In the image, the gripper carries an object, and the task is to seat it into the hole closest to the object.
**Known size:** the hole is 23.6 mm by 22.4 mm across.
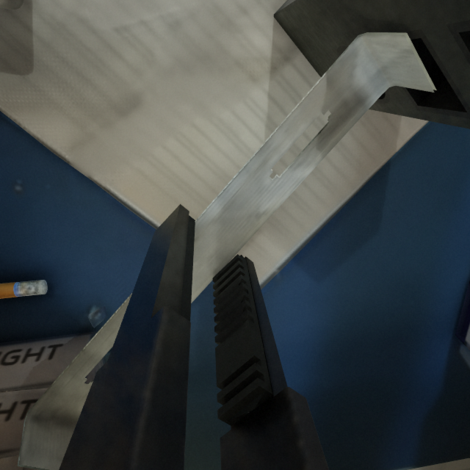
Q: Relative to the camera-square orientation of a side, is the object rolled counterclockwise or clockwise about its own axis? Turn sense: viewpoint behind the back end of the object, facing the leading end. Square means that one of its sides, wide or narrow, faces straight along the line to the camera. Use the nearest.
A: clockwise
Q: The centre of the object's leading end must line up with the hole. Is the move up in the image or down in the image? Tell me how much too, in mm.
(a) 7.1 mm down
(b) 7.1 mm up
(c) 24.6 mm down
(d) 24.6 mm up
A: a
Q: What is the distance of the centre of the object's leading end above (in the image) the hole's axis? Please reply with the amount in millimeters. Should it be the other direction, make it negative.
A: 7.1
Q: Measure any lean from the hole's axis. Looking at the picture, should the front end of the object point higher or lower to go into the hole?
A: lower
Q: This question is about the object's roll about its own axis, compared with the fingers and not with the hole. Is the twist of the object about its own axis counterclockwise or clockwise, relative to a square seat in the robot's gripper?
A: clockwise
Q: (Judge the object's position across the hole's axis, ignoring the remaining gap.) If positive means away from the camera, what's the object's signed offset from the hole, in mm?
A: -2.0 mm
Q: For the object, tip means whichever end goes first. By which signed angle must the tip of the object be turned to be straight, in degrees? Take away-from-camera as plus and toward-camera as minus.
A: -3.4°
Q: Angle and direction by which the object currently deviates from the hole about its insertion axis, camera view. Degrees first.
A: 12.5° clockwise
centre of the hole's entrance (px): (419, 76)
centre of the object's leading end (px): (397, 60)
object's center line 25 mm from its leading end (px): (333, 132)
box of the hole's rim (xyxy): [376, 38, 467, 112]
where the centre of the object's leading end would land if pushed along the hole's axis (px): (403, 55)
